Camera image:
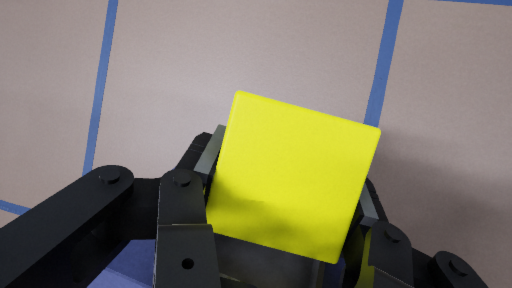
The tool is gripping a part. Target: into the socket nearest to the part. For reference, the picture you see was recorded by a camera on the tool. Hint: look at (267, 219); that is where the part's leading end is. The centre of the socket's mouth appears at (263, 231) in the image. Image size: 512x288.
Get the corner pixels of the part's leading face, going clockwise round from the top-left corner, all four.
(220, 187), (311, 211), (337, 266), (199, 230)
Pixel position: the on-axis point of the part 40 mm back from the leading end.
(293, 129)
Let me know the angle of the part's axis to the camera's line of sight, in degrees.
68°
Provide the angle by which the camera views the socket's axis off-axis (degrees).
44°
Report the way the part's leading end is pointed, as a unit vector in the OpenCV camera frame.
[-0.26, 0.96, 0.14]
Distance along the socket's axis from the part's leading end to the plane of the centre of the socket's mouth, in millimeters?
13.2 mm
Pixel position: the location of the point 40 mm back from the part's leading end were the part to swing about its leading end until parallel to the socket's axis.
(282, 137)
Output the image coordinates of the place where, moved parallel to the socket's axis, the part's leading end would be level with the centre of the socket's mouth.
(263, 240)
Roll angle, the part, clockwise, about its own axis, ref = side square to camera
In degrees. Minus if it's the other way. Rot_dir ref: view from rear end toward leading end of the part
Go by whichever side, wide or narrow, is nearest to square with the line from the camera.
-8
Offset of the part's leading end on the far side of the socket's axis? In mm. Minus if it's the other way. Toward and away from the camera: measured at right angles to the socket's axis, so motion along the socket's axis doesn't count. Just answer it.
-5.4
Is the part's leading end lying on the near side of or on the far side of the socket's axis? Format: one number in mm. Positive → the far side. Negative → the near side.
-5.4
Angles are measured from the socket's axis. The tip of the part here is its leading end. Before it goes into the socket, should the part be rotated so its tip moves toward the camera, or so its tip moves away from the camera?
It should be rotated so its tip moves away from the camera.
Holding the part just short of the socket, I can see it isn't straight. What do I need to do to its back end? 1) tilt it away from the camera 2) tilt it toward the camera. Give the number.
2
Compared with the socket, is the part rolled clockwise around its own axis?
no
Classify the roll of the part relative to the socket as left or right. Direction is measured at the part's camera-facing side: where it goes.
right
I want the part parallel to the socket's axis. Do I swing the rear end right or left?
left
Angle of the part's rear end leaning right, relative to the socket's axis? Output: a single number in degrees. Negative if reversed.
5
